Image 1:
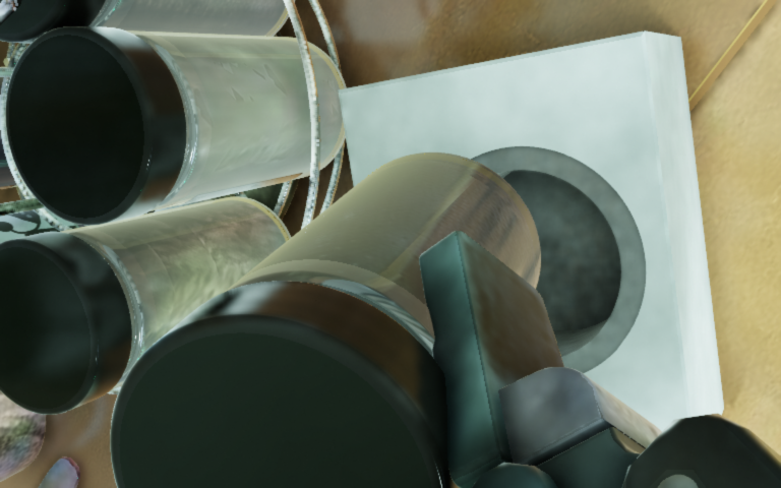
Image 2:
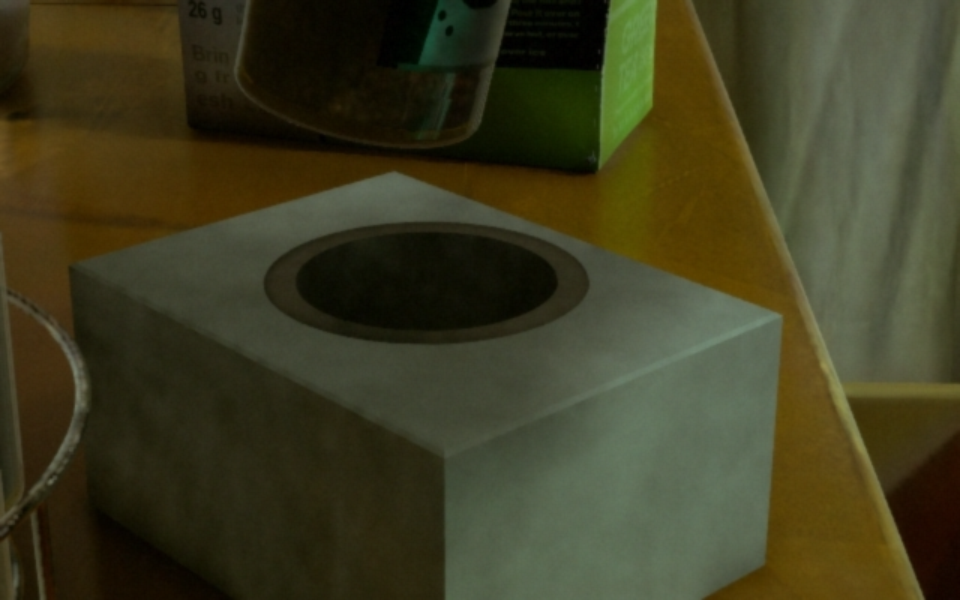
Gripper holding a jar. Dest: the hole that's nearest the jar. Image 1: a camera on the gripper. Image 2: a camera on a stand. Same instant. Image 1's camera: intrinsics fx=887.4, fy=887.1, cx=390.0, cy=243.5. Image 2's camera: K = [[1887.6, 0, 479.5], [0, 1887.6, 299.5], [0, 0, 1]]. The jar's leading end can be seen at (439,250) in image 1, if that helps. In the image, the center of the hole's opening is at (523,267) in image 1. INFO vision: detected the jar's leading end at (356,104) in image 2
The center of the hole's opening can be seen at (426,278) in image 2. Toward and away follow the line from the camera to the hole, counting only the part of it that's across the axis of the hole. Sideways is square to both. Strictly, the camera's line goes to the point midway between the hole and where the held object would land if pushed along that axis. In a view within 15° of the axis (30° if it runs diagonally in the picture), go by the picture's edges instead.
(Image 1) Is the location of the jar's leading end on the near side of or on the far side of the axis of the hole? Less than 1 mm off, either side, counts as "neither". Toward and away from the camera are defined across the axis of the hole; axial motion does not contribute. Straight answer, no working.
Far side
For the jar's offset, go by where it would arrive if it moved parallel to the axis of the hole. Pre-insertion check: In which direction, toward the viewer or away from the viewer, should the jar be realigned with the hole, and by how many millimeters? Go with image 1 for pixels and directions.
Toward the viewer, 2.4 mm
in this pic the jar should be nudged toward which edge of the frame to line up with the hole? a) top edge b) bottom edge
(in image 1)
b
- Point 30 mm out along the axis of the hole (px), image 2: (425,118)
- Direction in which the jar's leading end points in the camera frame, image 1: [0.28, -0.31, 0.91]
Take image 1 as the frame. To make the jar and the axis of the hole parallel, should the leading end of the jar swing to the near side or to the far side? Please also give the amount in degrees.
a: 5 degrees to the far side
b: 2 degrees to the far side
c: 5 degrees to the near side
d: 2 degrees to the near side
c
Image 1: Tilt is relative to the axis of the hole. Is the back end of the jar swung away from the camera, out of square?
No
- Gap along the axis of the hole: 31.5 mm
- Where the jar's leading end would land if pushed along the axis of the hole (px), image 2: (359,271)
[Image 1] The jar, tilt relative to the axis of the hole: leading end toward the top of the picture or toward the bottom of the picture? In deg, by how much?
Up, 12 degrees
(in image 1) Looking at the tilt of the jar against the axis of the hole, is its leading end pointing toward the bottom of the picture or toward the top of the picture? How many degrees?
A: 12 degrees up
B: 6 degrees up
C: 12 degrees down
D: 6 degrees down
A
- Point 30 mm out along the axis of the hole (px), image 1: (478,295)
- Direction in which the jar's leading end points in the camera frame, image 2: [-0.22, 0.90, 0.39]
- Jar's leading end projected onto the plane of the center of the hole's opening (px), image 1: (490,226)
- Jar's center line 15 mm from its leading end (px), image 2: (373,22)
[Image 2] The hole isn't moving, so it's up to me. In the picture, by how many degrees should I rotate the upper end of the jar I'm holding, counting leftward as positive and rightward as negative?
13°
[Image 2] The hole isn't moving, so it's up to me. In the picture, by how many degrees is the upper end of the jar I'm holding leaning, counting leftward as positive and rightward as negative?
-13°
